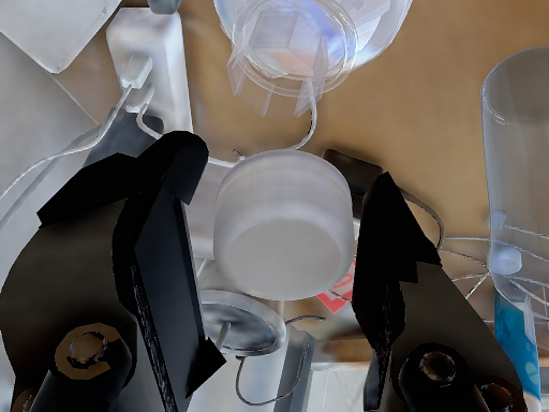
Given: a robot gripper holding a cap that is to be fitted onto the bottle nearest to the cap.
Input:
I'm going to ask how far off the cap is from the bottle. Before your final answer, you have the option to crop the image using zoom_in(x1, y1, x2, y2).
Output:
zoom_in(140, 30, 470, 360)
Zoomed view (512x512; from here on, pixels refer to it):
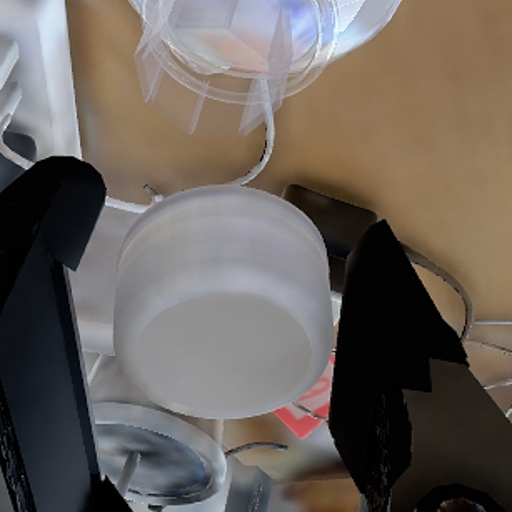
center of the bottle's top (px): [207, 81]
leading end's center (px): [222, 265]
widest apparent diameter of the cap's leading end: 209 px
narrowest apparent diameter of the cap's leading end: 153 px
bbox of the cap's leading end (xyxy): [118, 183, 327, 336]
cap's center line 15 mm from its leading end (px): [223, 342]
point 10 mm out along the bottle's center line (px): [194, 123]
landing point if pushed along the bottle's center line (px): [257, 125]
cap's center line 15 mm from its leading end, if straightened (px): [201, 350]
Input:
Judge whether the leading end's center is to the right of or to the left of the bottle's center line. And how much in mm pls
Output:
right, 9.6 mm
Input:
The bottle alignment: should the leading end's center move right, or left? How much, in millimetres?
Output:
left, 9.6 mm
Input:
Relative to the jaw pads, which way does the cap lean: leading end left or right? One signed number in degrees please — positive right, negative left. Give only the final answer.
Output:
0
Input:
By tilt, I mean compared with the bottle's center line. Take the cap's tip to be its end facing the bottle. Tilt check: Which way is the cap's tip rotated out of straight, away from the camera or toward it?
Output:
The tip is rotated 10° away from the camera.
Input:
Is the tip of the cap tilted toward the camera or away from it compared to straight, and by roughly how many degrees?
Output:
Away from the camera, 10°
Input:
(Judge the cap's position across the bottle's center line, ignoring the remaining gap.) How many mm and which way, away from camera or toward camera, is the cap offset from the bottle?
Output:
5.9 mm away from the camera.
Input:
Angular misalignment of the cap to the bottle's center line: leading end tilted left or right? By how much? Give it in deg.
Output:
left, 9 deg
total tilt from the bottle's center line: 14 deg
